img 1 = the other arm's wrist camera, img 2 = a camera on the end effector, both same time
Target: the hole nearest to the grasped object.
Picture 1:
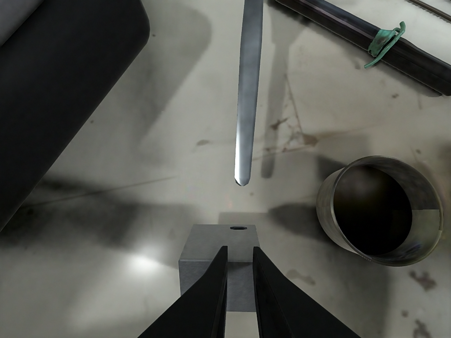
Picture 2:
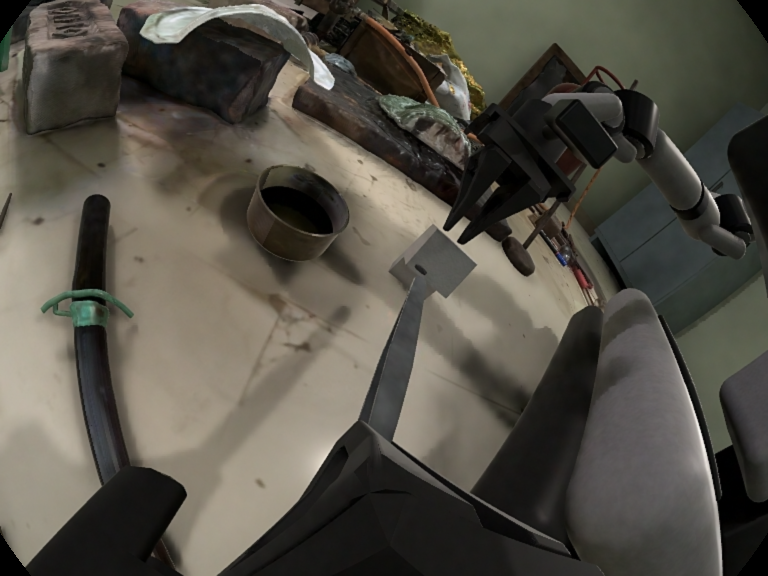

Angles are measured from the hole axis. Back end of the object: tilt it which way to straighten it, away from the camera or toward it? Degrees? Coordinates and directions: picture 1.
Toward the camera, 12.7°
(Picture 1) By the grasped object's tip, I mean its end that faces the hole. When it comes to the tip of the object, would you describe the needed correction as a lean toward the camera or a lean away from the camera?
Away
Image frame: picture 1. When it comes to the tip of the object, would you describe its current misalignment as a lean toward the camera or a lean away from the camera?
Toward
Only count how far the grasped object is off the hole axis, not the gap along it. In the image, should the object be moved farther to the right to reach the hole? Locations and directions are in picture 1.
No
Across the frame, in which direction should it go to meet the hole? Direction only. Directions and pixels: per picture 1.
left
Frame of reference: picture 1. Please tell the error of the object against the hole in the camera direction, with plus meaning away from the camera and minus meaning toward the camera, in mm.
+1.4 mm
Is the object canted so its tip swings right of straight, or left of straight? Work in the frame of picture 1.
Left
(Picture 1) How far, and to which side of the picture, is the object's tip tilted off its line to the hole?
3.1° to the left
